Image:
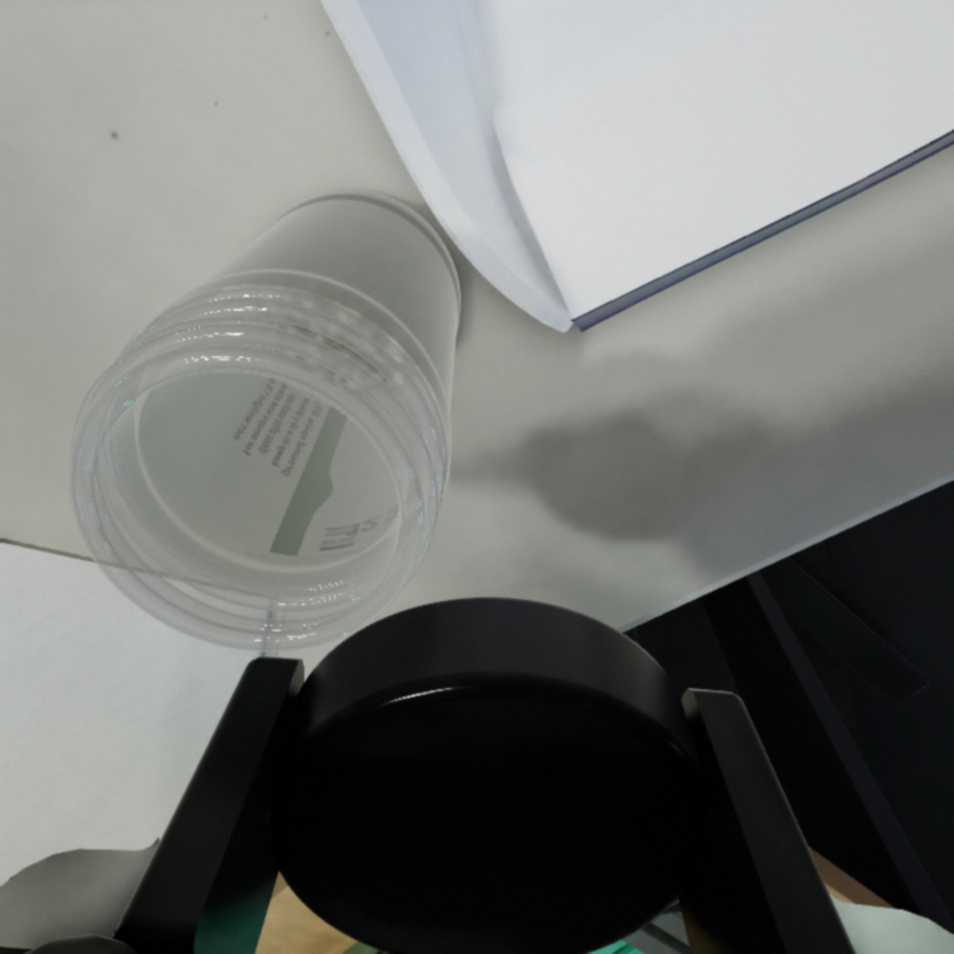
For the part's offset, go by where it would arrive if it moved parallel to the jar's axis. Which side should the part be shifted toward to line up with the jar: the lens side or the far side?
the lens side

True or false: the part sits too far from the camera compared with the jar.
True

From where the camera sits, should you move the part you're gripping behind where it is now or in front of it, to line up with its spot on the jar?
In front

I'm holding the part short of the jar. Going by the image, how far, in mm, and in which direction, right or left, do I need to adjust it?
34.3 mm, left

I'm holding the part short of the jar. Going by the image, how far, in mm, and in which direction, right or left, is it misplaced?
34.3 mm, right
